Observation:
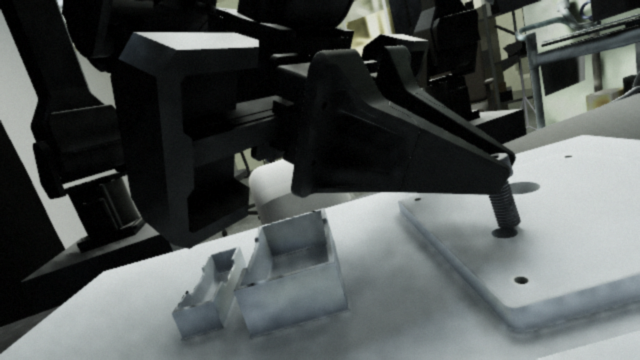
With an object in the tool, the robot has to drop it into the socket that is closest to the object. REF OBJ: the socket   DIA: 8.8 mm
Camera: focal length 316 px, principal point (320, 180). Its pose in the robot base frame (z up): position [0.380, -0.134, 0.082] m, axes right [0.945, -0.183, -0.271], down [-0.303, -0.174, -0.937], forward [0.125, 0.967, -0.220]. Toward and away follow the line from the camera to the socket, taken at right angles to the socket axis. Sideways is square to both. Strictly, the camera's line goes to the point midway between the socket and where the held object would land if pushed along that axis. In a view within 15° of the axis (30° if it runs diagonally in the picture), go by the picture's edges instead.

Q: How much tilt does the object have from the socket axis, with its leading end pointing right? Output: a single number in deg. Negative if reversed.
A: 7.1
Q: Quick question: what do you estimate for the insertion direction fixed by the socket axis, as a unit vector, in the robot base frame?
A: [0.00, 0.00, -1.00]
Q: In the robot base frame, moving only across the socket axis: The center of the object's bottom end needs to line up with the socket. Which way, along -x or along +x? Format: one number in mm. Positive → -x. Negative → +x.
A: 4.0
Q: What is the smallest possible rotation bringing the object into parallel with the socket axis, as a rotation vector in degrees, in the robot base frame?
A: [6, 5, 0]
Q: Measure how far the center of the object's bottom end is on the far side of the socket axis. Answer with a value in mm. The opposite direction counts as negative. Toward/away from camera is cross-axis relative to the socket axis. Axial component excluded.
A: 3.6
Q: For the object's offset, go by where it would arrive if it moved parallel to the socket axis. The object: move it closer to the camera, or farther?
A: Closer
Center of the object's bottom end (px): (509, 223)
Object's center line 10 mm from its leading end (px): (502, 201)
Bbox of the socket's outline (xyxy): [491, 227, 517, 237]
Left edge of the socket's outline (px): (491, 233)
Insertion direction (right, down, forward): [0.27, 0.94, 0.22]
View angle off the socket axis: 62.8 deg
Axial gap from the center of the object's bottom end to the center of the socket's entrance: 1.9 mm
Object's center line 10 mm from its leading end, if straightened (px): (505, 200)
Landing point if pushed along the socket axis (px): (510, 228)
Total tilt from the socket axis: 7.3 deg
